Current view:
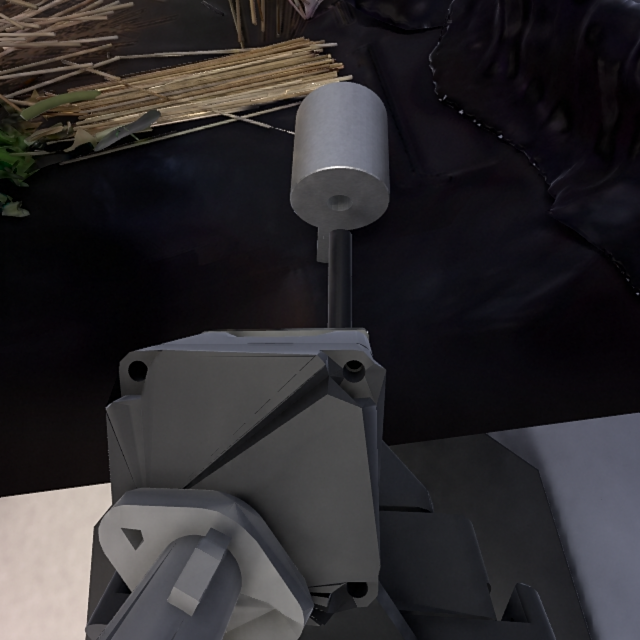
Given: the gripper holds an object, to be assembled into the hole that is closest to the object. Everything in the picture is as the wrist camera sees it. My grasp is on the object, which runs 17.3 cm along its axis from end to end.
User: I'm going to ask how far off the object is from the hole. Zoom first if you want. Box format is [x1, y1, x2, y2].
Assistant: [270, 160, 420, 310]
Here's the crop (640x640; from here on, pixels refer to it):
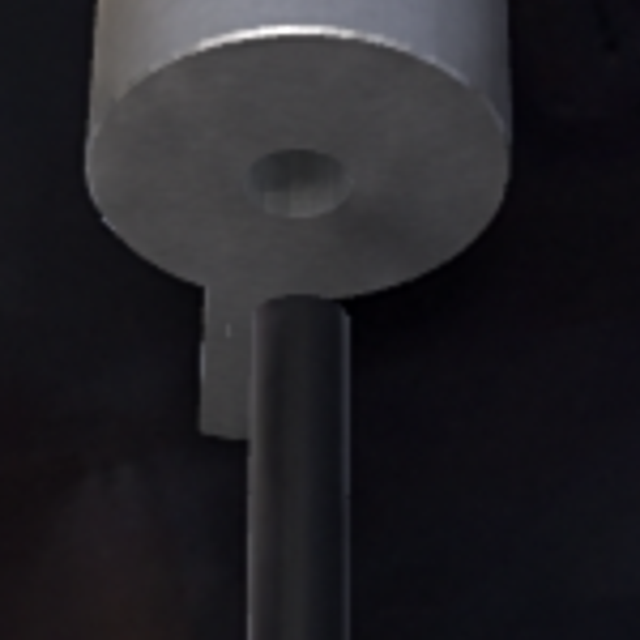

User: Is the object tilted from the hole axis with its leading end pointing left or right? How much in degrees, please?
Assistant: left, 1 degree

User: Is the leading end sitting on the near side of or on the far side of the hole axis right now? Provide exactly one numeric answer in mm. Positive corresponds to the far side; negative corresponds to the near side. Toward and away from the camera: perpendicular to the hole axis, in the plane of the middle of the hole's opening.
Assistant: 0

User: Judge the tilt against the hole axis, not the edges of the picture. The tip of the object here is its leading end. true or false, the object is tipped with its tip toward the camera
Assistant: true

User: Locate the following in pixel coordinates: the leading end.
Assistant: x=299, y=316

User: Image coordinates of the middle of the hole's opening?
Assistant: x=297, y=184

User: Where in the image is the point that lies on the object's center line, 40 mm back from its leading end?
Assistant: x=296, y=612

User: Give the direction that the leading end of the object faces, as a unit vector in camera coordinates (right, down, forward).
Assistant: [0.02, -0.97, 0.23]

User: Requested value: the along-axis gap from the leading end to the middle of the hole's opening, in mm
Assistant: 20 mm

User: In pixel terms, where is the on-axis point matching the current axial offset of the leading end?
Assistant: x=294, y=316
